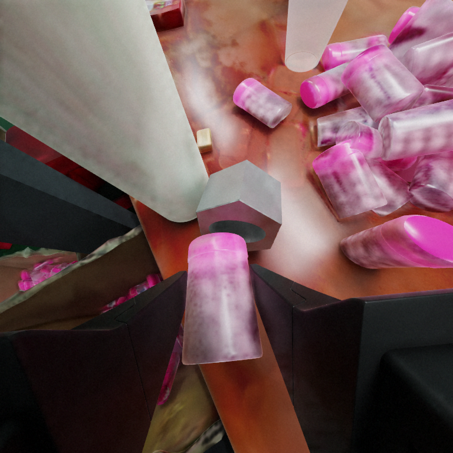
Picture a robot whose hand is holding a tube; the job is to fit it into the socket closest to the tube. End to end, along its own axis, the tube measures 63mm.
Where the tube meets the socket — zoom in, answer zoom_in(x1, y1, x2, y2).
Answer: zoom_in(120, 190, 360, 430)
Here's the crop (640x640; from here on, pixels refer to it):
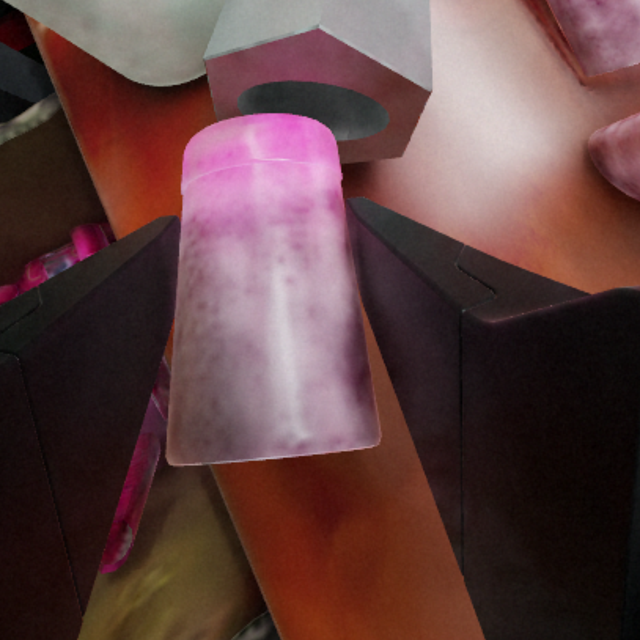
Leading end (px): (259, 133)
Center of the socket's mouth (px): (311, 113)
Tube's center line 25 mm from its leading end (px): (264, 229)
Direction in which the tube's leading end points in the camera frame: [-0.08, -0.79, 0.61]
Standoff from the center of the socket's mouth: 9 mm
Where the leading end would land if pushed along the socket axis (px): (266, 105)
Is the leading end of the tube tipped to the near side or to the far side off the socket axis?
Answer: Far side
